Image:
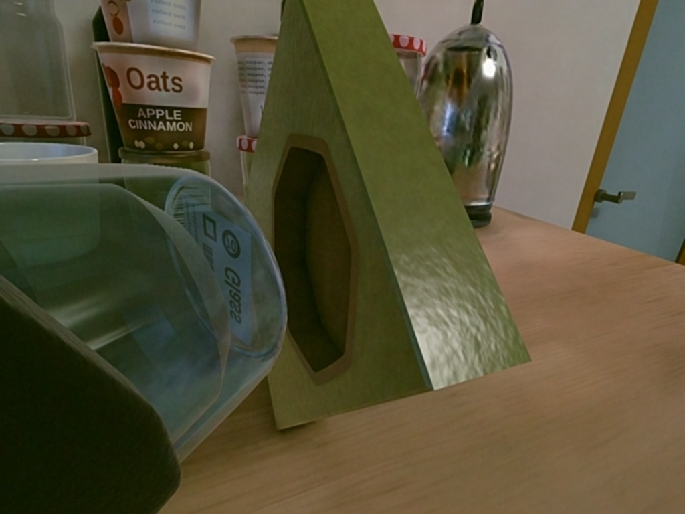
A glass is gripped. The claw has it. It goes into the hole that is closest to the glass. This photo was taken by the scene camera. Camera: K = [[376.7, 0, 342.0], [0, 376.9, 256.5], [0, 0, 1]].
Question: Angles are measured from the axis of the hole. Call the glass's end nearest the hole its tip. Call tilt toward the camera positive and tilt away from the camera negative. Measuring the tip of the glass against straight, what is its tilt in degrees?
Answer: -22°
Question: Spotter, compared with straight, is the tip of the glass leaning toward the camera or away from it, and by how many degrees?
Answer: Away from the camera, 22°
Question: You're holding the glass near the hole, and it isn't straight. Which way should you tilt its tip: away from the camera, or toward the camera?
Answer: toward
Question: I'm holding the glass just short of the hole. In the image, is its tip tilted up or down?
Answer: Up
